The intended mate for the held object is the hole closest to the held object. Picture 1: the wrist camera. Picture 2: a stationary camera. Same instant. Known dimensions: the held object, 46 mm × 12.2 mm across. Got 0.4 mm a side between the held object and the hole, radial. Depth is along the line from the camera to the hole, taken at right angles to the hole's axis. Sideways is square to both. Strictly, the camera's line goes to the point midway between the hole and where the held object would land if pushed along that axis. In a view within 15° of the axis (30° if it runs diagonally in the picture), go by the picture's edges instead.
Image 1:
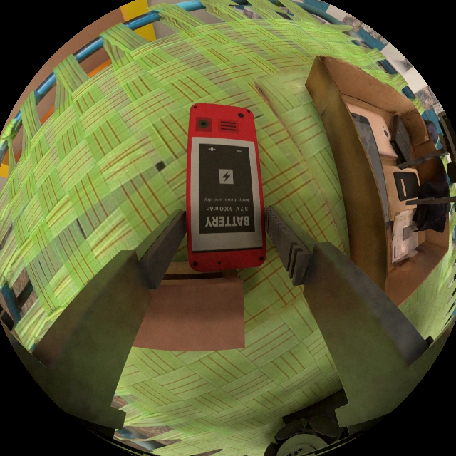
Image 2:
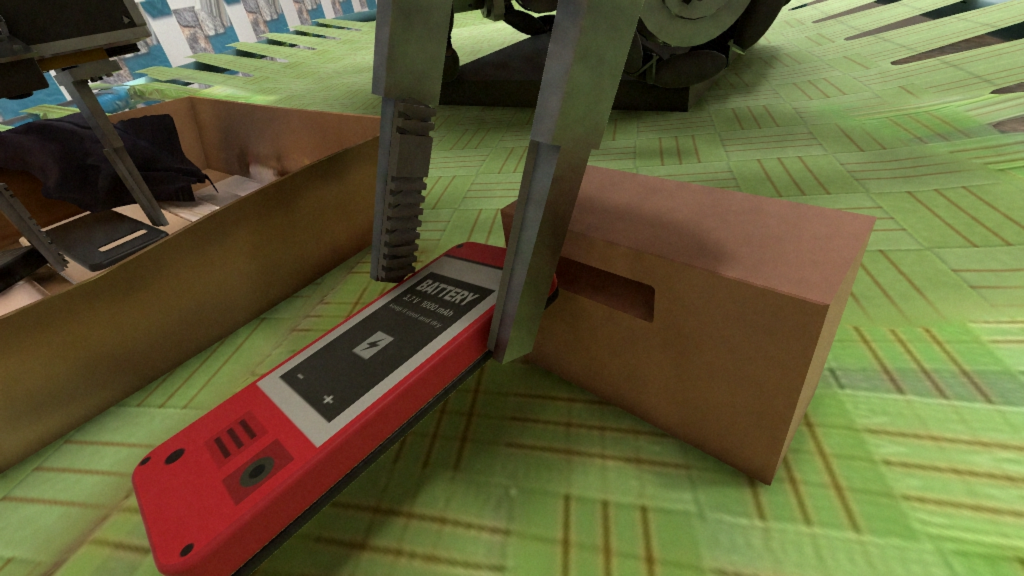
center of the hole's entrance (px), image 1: (184, 276)
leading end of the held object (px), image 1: (227, 268)
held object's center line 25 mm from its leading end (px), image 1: (226, 226)
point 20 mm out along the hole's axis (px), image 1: (181, 243)
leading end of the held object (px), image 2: (511, 262)
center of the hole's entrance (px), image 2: (583, 280)
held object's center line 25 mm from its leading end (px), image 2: (457, 303)
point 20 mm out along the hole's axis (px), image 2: (542, 316)
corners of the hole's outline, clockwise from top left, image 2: (523, 243), (655, 287), (653, 324), (527, 275)
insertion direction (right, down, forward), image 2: [0.66, -0.51, 0.56]
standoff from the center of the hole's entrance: 3.6 mm
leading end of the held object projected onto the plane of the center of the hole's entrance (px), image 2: (518, 257)
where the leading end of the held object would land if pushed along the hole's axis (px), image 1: (228, 274)
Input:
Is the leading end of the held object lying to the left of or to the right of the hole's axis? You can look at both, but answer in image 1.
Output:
right
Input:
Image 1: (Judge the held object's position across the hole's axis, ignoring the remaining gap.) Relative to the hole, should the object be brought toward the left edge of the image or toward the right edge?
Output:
It should be brought toward the left edge.
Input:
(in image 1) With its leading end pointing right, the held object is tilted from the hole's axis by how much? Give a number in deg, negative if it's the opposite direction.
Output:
-1.1
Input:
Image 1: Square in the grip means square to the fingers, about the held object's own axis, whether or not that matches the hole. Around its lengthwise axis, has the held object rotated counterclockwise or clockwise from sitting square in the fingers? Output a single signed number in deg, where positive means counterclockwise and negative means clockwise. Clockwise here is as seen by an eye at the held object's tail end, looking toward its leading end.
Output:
14.3
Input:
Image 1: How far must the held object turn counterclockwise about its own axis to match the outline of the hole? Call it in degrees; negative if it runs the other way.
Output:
-8.9
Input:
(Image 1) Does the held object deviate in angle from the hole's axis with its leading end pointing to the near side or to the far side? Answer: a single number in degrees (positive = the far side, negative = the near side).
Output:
-2.7
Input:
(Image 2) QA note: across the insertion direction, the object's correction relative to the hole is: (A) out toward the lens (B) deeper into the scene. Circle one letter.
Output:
A
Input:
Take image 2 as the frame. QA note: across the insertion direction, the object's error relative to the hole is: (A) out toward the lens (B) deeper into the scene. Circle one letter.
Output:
B
